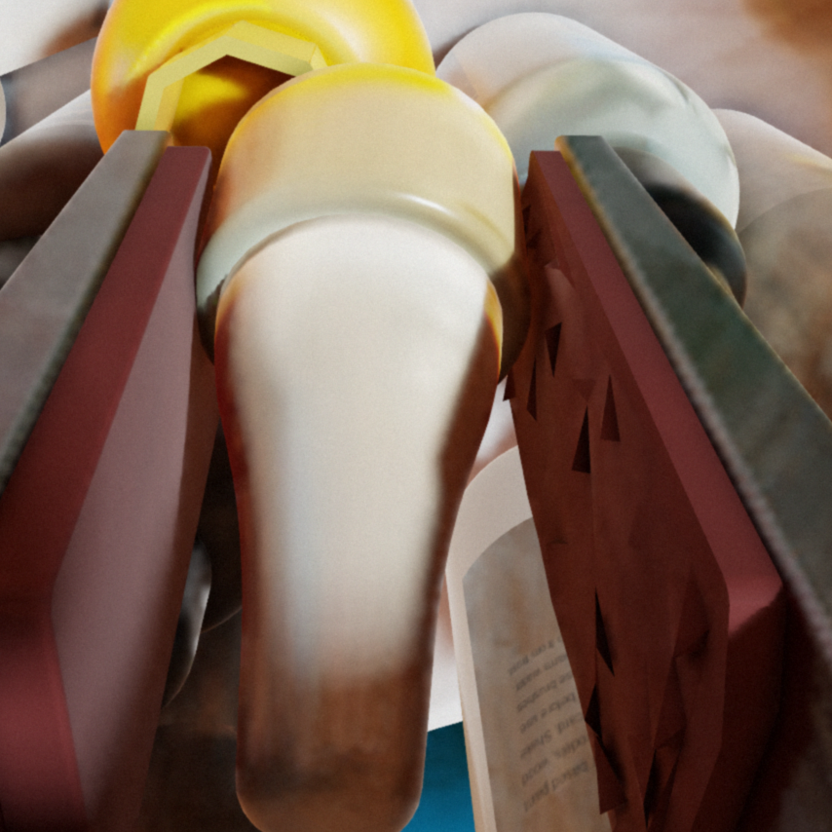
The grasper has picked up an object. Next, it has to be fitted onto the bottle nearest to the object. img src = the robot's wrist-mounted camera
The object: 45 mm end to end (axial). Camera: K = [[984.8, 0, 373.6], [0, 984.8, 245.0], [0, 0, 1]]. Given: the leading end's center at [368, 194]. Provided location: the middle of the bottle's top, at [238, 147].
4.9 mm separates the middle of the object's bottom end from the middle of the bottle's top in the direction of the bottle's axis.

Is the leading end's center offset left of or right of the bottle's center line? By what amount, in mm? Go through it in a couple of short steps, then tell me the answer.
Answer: Leading end at [368, 194], bottle at [238, 147]
Gap along the axis ≈ 4.9 mm
Pushed straight on, it lands at [368, 177]
Its miss has a component of 129.7 px right
Scale that way ≈ 12.34 px/mm
Offset = 129.7 / 12.34 = 10.5 mm
=> 10.5 mm right
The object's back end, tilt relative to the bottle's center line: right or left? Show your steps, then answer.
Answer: Leading end at [368, 194]
30 mm back along its center line: [347, 520]
If it were straight, that would be at [367, 367]
The difference has a component of 21.3 px left
At about 19.88 px/mm, that's 21.3 / 19.88 = 1.1 mm
Its back end leans asin(1.1 / 30) = 2° that way, so its leading end points right
=> Left
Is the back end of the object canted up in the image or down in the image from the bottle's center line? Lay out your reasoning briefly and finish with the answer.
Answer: Leading end at [368, 194]
30 mm back along its center line: [347, 520]
If it were straight, that would be at [367, 367]
The difference has a component of 169.4 px down in the image
At about 17.46 px/mm, that's 169.4 / 17.46 = 9.7 mm
Its back end leans asin(9.7 / 30) = 19° that way, so its leading end points up in the image
=> Down
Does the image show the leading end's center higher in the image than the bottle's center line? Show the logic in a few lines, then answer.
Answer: Leading end at [368, 194], bottle at [238, 147]
Gap along the axis ≈ 4.9 mm
Pushed straight on, it lands at [368, 177]
Its miss has a component of 30.2 px down in the image
Scale that way ≈ 12.01 px/mm
Offset = 30.2 / 12.01 = 2.5 mm
=> No
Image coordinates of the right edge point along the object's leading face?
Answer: [517, 197]
